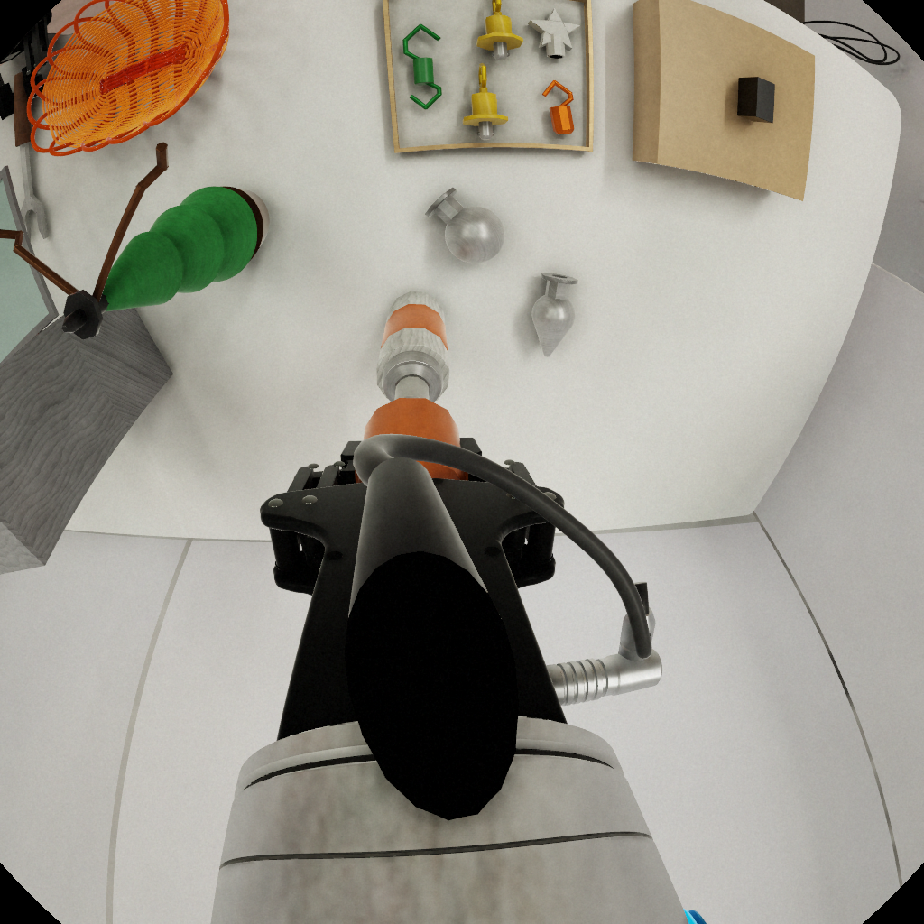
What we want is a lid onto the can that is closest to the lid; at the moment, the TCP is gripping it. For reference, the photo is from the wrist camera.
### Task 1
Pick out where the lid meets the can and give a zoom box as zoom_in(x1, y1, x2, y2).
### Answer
zoom_in(350, 340, 490, 480)
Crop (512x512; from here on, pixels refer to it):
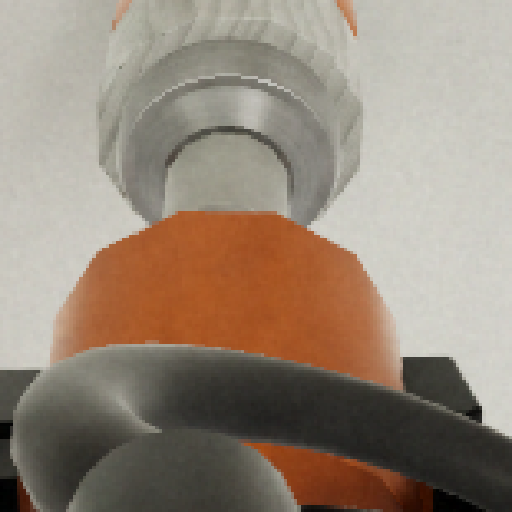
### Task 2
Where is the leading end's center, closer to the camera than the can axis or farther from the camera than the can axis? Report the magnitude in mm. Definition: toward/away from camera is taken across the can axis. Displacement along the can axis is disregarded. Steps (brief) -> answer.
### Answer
Leading end at (224, 352), can at (224, 257)
Gap along the axis ≈ 26.6 mm
Pushed straight on, it lands at (228, 233)
Its miss has a component of 24.1 px closer to the camera
Scale that way ≈ 5.92 px/mm
Offset = 24.1 / 5.92 = 4.1 mm
Answer: 4.1 mm closer
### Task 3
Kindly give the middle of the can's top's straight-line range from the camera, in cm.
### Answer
21.7 cm
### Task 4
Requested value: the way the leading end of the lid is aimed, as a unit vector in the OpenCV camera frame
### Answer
[-0.10, -0.66, 0.74]
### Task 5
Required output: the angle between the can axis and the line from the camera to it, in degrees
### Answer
35
